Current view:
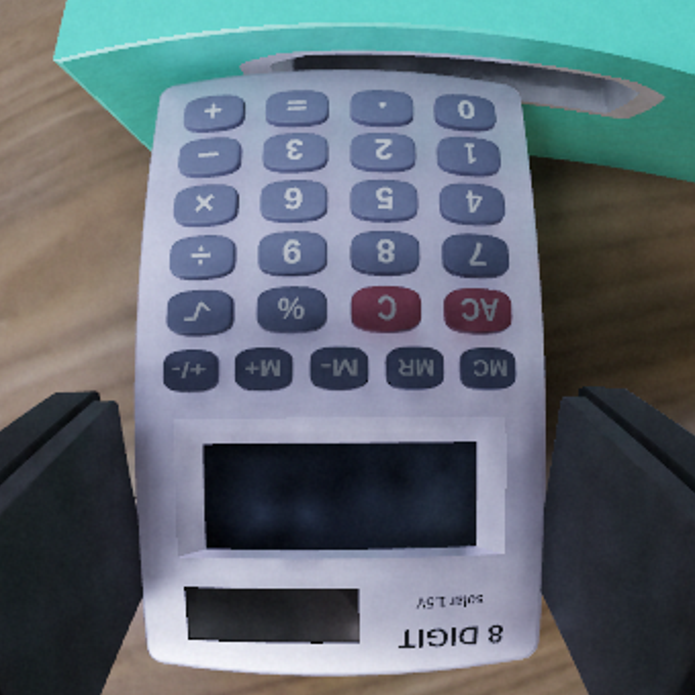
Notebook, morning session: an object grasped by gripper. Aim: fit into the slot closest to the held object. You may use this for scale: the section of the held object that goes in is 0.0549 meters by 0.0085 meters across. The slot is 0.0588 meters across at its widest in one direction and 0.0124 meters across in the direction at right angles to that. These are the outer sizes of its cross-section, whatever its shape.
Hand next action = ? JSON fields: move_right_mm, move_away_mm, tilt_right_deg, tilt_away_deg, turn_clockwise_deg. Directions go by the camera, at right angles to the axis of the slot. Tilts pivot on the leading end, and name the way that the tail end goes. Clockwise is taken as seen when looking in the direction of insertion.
{"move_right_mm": 18.7, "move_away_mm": 2.1, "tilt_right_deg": -1, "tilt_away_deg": 8, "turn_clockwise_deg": -2}
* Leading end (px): [340, 79]
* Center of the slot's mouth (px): [460, 77]
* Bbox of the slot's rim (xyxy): [271, 54, 638, 112]
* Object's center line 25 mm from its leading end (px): [339, 221]
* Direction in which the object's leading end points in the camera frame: [-0.01, -1.00, -0.01]
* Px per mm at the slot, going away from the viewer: 3.0
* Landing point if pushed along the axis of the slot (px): [340, 71]
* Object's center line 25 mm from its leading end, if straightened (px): [337, 228]
